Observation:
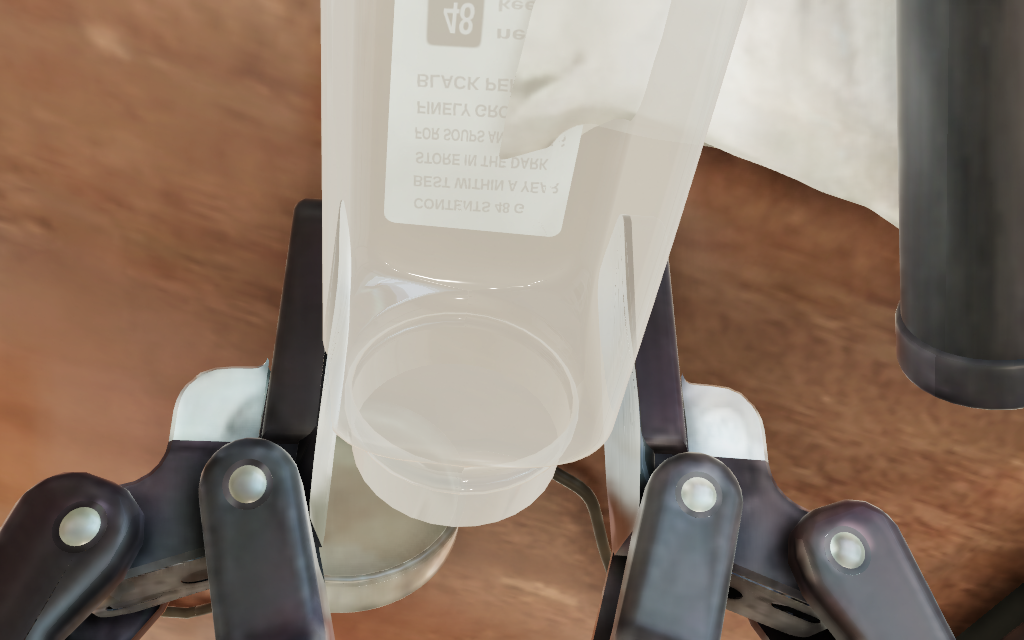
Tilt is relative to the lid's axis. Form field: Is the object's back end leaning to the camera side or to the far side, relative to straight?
The back end leans 4° to the camera side.
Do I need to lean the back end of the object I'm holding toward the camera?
No.
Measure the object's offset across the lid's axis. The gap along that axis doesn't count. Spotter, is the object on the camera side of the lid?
Yes
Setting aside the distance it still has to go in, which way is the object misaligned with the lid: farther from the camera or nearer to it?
Nearer
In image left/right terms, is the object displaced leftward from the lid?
No
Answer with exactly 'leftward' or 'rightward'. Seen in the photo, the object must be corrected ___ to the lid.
leftward
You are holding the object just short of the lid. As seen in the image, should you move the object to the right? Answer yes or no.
No
